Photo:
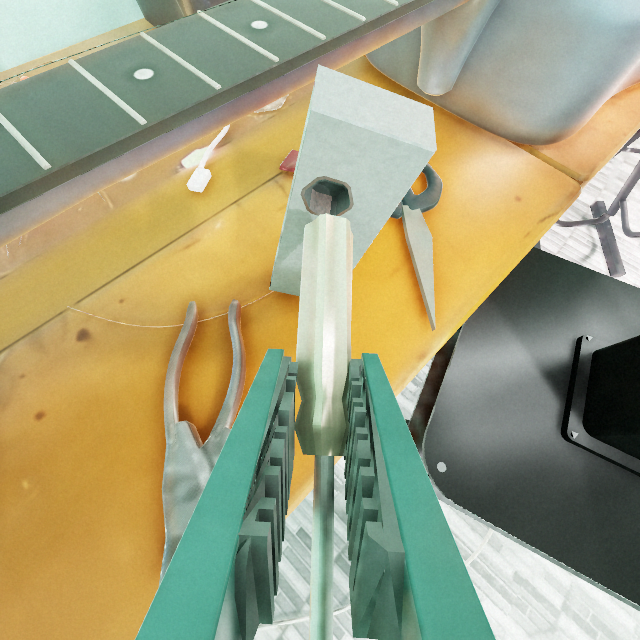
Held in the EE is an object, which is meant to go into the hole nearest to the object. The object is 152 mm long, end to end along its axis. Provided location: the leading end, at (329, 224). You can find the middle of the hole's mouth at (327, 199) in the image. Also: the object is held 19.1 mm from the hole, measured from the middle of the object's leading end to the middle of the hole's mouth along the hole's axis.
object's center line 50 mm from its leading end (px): (325, 377)
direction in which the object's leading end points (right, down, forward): [0.03, -0.91, 0.41]
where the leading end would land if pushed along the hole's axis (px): (333, 182)

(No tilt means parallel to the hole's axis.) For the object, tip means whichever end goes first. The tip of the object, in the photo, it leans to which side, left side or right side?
left

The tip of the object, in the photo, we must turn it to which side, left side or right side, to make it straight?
right

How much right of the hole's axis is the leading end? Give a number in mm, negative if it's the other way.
1.5

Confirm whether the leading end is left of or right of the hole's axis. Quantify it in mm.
right, 1.5 mm

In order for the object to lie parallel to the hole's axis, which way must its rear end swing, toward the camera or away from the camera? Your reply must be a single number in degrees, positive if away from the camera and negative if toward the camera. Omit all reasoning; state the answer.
1

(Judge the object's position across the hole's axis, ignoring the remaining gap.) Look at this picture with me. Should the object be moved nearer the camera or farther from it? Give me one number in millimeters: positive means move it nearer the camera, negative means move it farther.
-8.0 mm

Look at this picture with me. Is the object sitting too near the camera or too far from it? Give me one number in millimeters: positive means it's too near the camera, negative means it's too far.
+8.0 mm
